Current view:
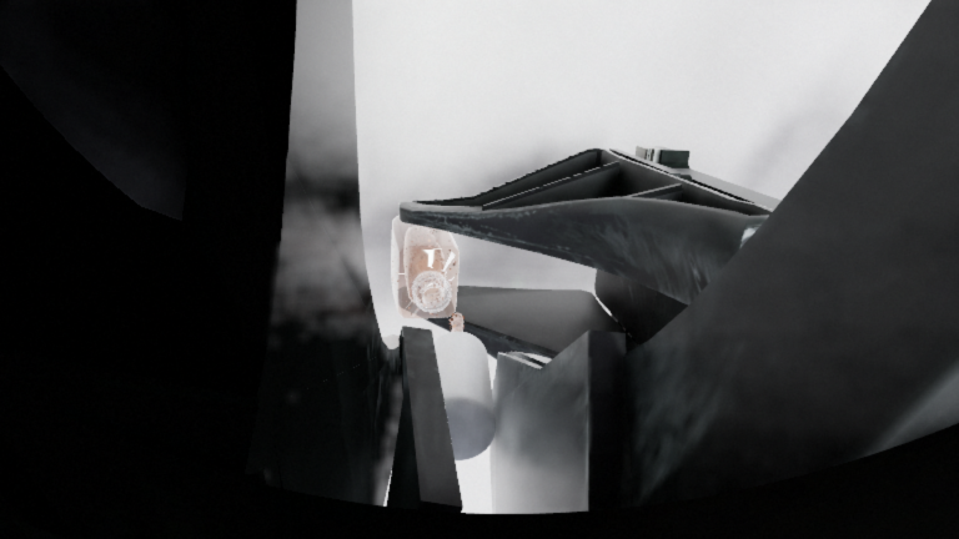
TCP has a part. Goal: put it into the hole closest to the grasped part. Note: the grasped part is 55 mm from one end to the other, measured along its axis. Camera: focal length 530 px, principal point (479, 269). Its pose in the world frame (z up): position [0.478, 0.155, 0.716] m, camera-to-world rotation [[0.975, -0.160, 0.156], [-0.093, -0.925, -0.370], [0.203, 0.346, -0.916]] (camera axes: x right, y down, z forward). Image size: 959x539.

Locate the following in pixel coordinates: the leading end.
(456, 317)
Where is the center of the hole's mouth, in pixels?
(433, 297)
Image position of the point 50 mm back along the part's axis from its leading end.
(457, 419)
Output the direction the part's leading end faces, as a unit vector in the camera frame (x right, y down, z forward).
[-0.04, -0.32, 0.95]
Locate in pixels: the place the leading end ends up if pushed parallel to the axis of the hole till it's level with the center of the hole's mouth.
(451, 303)
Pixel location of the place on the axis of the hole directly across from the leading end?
(438, 311)
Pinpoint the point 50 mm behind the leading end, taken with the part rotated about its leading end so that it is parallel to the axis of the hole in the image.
(497, 423)
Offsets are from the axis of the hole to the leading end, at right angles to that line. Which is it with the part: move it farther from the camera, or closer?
Move it closer to the camera, 3.9 mm.
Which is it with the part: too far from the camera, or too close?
Too far from the camera, 3.9 mm.
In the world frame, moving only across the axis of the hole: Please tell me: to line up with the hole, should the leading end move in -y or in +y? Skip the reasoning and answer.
+y
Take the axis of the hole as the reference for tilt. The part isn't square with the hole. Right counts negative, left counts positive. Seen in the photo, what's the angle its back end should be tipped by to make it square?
-8°
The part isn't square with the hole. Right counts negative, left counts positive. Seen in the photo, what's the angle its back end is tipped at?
8°
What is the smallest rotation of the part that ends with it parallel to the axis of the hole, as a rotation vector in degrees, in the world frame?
[3, 9, 0]
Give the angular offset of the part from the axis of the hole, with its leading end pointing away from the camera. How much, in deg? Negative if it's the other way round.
4
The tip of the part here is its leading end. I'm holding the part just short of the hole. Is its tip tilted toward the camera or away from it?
Away from the camera.
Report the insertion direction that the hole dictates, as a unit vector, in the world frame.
[0.00, 0.00, -1.00]
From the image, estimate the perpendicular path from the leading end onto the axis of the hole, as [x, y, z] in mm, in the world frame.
[-5.1, 3.0, 0.0]
